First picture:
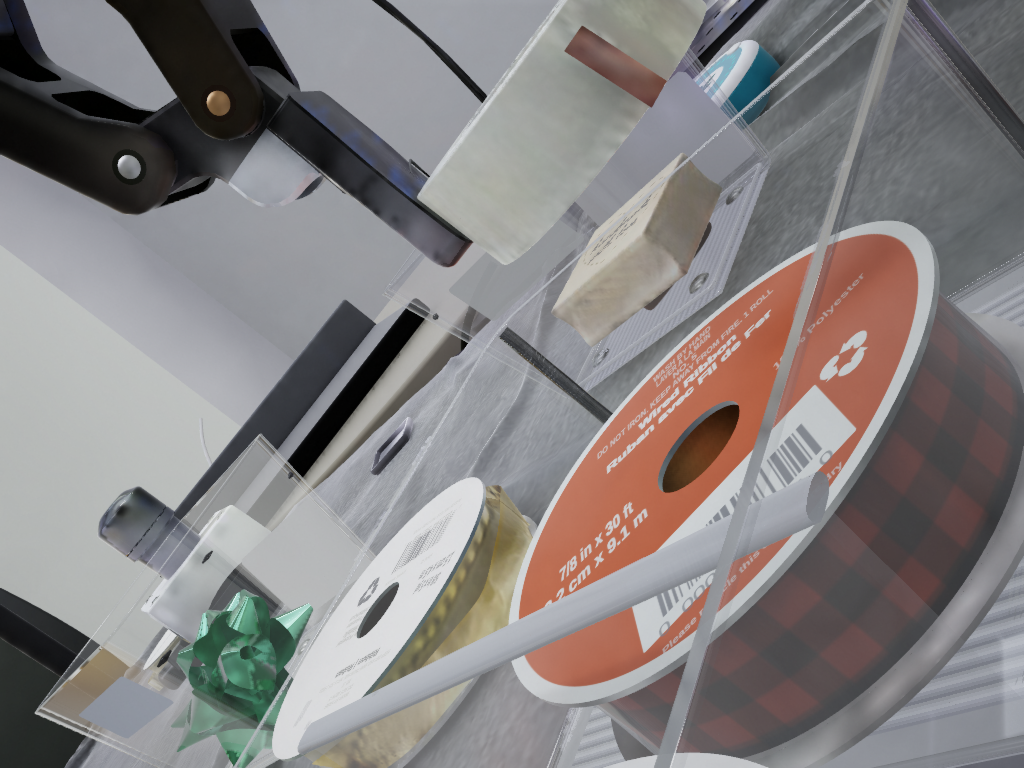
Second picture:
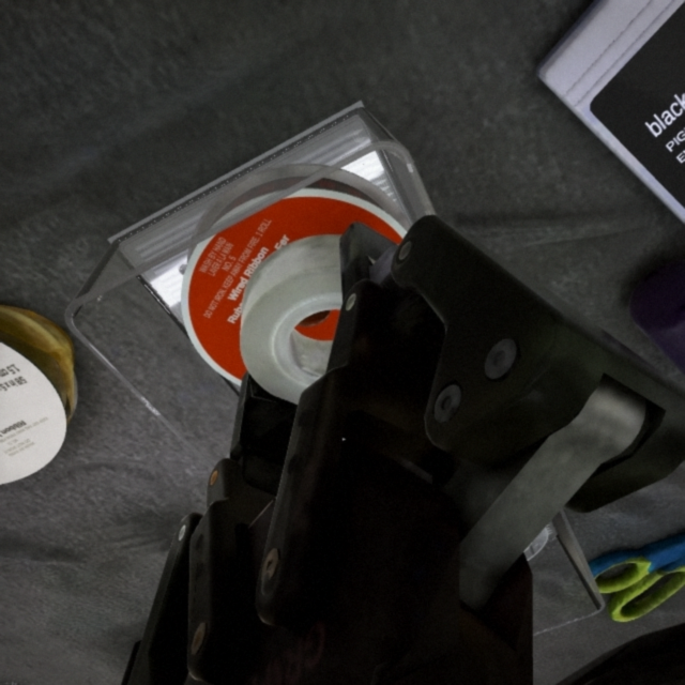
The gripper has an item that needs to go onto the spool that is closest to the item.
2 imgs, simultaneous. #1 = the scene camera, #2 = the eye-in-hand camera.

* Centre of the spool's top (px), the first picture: [696, 445]
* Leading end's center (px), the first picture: [602, 136]
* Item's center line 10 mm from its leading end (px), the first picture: [555, 97]
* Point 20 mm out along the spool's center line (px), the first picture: [609, 372]
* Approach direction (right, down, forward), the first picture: [0.76, 0.62, 0.20]
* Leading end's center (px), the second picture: [333, 309]
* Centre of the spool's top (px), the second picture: [307, 307]
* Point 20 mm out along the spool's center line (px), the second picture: [311, 336]
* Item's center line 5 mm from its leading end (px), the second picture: [334, 318]
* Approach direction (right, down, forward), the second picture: [-0.12, -0.60, 0.79]
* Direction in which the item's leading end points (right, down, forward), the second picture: [-0.10, -0.63, 0.77]
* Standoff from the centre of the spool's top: 45.7 mm
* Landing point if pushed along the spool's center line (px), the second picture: [321, 242]
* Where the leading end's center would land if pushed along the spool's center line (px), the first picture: [799, 311]
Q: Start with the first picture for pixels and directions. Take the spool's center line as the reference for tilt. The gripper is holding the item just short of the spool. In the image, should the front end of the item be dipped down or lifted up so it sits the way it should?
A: down
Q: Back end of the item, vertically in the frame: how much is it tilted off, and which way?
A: 3°, down
